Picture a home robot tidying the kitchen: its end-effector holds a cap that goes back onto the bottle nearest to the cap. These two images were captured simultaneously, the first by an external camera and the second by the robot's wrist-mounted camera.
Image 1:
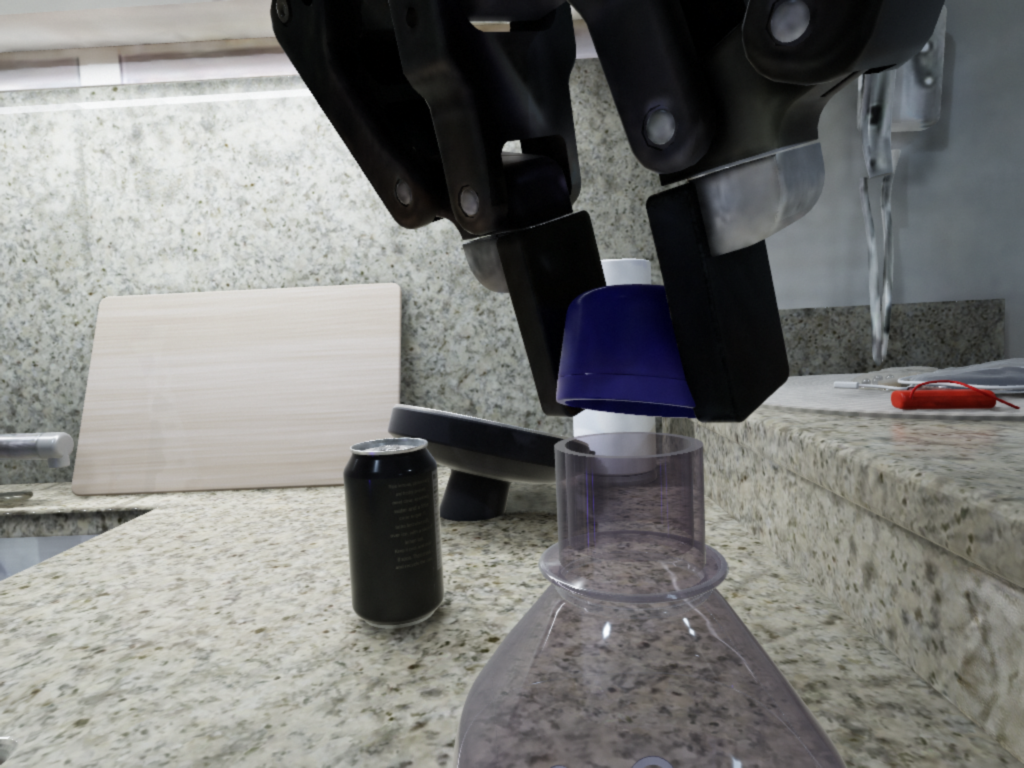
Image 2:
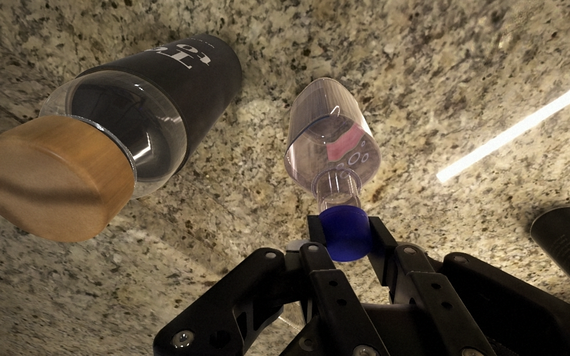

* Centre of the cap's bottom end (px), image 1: (638, 409)
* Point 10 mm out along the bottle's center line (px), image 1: (625, 386)
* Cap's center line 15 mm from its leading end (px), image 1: (644, 327)
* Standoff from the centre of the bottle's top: 5.3 mm
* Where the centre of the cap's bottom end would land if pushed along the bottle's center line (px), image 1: (639, 438)
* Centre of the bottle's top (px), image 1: (627, 443)
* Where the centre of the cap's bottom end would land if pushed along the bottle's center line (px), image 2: (340, 215)
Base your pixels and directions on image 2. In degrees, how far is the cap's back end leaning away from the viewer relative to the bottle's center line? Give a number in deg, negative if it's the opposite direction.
13
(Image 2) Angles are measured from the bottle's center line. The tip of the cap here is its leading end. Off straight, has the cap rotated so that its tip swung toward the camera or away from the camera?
Toward the camera
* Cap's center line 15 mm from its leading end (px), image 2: (344, 243)
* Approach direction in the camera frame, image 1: [0.05, 1.00, 0.08]
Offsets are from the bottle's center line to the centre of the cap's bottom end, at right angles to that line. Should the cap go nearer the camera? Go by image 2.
Yes
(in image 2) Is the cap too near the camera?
No
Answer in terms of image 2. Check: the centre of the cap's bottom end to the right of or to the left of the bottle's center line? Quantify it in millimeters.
Right, 0.1 mm
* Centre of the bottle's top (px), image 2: (339, 207)
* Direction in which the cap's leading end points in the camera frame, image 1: [-0.10, 0.99, -0.11]
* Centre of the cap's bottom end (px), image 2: (341, 220)
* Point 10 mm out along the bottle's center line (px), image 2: (341, 218)
